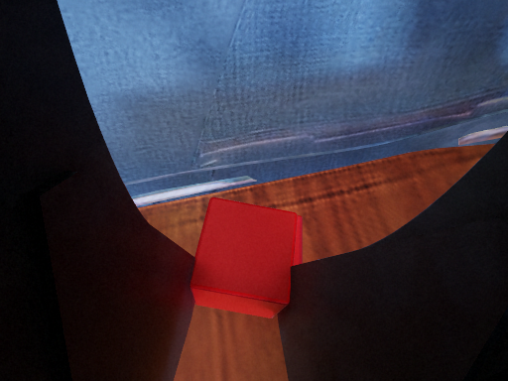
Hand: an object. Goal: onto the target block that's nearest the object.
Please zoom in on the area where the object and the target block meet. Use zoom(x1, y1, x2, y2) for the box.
zoom(90, 81, 390, 381)
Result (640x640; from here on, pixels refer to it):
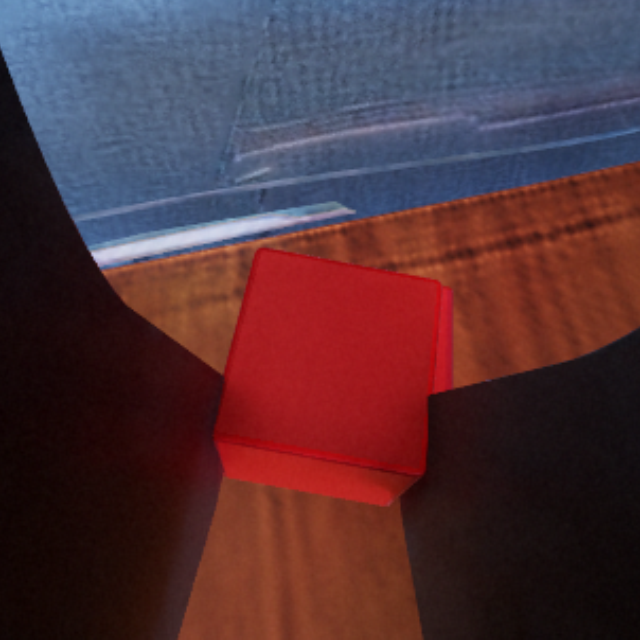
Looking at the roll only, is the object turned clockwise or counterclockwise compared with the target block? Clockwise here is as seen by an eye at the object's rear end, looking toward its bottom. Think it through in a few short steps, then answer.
Across its bottom, its midline runs from (239, 391) to (400, 421)
Matched to the target block, that would run from (238, 397) to (401, 415)
So it's rolled about 4° clockwise
Answer: clockwise
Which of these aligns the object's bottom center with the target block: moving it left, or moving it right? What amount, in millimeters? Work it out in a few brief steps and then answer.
Bottom at (320, 406), target block at (383, 342)
Gap along the axis ≈ 14.1 mm
Pushed straight on, it lands at (327, 429)
Its miss has a component of 68.6 px left
Scale that way ≈ 4.89 px/mm
Offset = 68.6 / 4.89 = 14.0 mm
Answer: right, 14.0 mm
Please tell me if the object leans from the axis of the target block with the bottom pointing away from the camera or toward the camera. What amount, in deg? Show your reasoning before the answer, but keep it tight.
Bottom at (320, 406)
20 mm back along its center line: (329, 371)
If it were straight, that would be at (307, 364)
The difference has a component of 9.6 px toward the camera
At about 6.11 px/mm, that's 9.6 / 6.11 = 1.6 mm
Its rear end leans asin(1.6 / 20) = 5° that way, so its bottom points away from the camera
Answer: away, 5°
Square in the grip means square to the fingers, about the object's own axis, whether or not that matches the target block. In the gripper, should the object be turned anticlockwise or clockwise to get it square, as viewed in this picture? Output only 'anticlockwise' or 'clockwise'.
anticlockwise
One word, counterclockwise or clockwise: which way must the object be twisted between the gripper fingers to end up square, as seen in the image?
counterclockwise
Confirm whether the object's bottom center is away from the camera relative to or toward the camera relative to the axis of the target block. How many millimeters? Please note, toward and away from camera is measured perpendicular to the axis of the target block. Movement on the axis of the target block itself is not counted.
toward, 16.3 mm
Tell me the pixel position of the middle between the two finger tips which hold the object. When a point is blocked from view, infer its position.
(311, 418)
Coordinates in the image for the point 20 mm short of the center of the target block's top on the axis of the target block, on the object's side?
(381, 299)
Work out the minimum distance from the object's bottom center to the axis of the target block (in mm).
21.5 mm
